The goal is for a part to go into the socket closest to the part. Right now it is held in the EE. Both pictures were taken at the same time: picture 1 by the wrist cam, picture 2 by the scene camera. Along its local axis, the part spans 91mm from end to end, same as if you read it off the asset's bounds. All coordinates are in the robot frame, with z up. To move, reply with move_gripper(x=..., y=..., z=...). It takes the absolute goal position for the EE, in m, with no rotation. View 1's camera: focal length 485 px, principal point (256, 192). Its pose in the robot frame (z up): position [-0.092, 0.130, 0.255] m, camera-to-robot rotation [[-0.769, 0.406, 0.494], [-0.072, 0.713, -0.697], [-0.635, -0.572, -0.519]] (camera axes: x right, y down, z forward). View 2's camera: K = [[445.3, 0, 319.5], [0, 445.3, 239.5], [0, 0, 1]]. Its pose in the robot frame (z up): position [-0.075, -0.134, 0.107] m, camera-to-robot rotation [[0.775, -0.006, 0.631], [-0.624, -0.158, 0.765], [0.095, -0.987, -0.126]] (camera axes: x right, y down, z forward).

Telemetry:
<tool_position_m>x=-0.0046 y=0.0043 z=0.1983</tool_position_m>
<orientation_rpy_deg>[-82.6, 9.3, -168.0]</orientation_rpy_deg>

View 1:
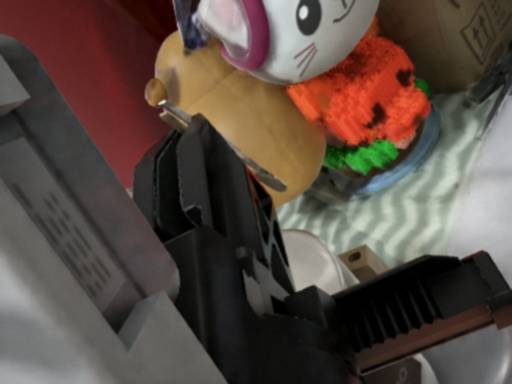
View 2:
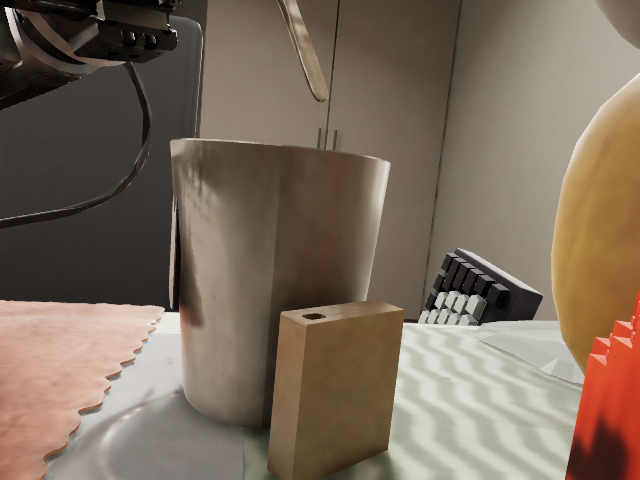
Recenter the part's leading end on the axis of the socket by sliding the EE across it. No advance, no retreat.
move_gripper(x=-0.0025, y=0.0012, z=0.1983)

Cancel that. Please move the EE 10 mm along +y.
move_gripper(x=-0.0046, y=0.0143, z=0.1983)
